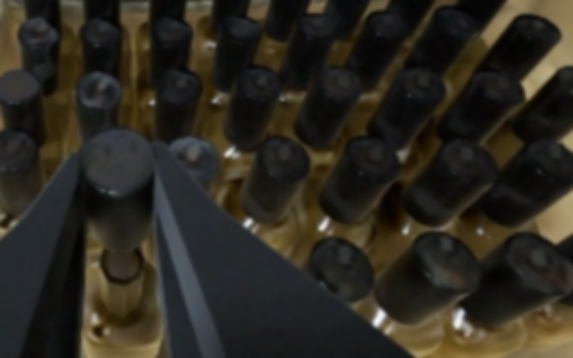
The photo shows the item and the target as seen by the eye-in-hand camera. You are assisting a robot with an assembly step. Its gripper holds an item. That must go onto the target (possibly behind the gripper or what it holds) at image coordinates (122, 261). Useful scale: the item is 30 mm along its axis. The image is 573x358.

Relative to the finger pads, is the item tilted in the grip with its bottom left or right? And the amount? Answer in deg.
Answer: Right, 1°
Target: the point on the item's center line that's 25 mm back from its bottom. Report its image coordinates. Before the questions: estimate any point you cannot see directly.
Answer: (117, 169)
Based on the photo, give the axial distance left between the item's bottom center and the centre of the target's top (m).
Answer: 0.015 m
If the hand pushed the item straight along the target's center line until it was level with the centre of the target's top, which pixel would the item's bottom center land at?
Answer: (120, 244)
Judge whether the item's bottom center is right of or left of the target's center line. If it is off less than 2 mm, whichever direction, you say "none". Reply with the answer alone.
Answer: none
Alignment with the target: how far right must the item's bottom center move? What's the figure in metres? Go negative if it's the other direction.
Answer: 0.000
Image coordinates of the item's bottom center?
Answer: (120, 219)
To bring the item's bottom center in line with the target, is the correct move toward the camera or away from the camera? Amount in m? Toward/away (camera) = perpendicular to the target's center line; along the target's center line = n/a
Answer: Toward, 0.004 m
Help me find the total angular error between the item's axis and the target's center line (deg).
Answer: 2°
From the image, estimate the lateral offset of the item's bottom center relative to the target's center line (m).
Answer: 0.004 m
